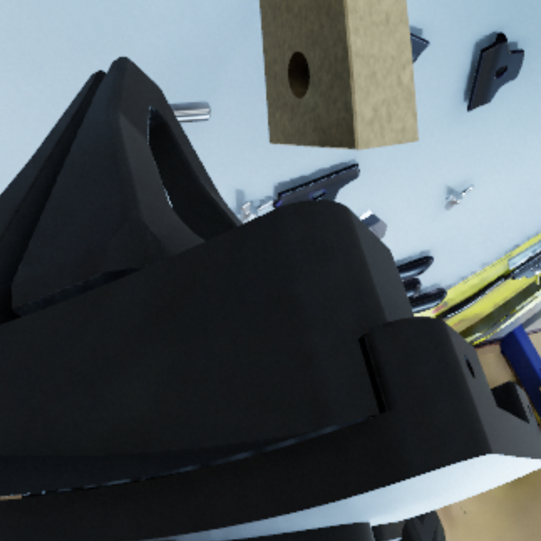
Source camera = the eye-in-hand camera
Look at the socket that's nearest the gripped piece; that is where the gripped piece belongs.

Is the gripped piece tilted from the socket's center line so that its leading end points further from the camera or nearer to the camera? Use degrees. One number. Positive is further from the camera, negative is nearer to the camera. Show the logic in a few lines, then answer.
Leading end at (208, 110)
10 mm back along its center line: (169, 113)
If it were straight, that would be at (169, 113)
The difference has a component of 0.6 px further from the camera
At about 1.08 px/mm, that's 0.6 / 1.08 = 0.6 mm
Its back end leans asin(0.6 / 10) = 3° that way, so its leading end points nearer to the camera
Final answer: -3

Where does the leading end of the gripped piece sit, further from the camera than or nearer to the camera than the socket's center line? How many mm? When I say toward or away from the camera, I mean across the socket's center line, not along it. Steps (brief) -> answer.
Leading end at (208, 110), socket at (298, 74)
Gap along the axis ≈ 28.2 mm
Pushed straight in, it lands at (310, 103)
Its miss has a component of 10.3 px nearer to the camera
Scale that way ≈ 1.73 px/mm
Offset = 10.3 / 1.73 = 6.0 mm
Final answer: 6.0 mm nearer

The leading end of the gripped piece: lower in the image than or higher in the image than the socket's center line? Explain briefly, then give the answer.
Leading end at (208, 110), socket at (298, 74)
Gap along the axis ≈ 28.2 mm
Pushed straight in, it lands at (310, 103)
Its miss has a component of 29.1 px toward the bottom of the picture
Scale that way ≈ 3.74 px/mm
Offset = 29.1 / 3.74 = 7.8 mm
Final answer: lower

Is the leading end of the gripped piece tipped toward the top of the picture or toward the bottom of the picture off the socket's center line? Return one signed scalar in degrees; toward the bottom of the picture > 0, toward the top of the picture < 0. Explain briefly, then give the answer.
Leading end at (208, 110)
10 mm back along its center line: (169, 113)
If it were straight, that would be at (169, 113)
The difference has a component of 0.4 px toward the bottom of the picture
At about 4.13 px/mm, that's 0.4 / 4.13 = 0.1 mm
Its back end leans asin(0.1 / 10) = 1° that way, so its leading end points toward the top of the picture
Final answer: -1

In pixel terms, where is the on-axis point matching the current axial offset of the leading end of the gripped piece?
(199, 80)
